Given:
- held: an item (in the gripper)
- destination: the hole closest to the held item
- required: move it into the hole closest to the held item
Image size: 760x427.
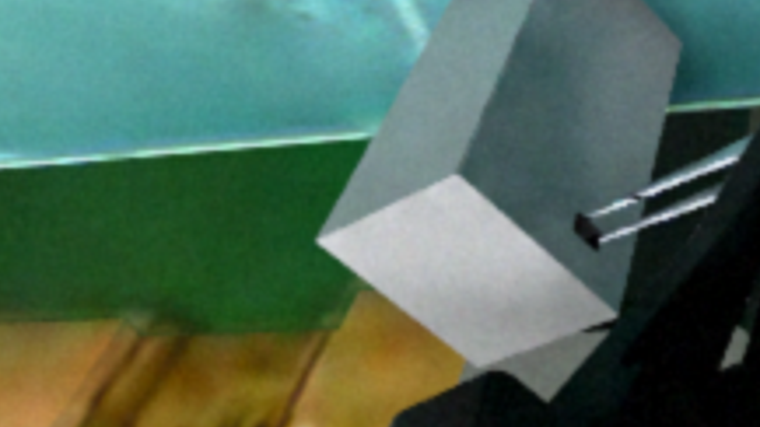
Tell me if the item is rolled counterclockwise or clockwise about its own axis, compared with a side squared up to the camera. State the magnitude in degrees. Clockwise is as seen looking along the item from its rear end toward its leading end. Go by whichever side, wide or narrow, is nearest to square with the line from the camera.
Unclear from this view: probably between 0° and 35° counterclockwise. A closer look or another angle would help.
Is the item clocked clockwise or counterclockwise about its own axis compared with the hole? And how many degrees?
Can't tell exactly from this view: probably between 25° clockwise and 10° counterclockwise. A closer look or another angle would help.
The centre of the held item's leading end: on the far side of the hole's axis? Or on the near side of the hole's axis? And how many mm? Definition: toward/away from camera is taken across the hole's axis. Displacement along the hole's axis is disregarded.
near side, 1.9 mm
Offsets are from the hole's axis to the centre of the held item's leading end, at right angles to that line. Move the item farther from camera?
Yes
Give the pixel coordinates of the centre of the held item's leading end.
[593, 229]
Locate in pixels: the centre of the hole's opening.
[587, 231]
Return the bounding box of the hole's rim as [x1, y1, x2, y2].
[571, 210, 603, 253]
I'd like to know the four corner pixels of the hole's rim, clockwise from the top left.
[577, 210], [603, 233], [597, 253], [571, 229]
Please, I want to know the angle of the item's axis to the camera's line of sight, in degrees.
53°
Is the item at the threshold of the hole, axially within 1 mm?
no
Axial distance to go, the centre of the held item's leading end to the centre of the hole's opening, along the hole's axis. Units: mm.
3.0 mm
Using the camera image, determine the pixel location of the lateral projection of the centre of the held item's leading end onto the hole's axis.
[598, 227]
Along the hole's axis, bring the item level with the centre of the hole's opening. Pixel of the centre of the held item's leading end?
[581, 233]
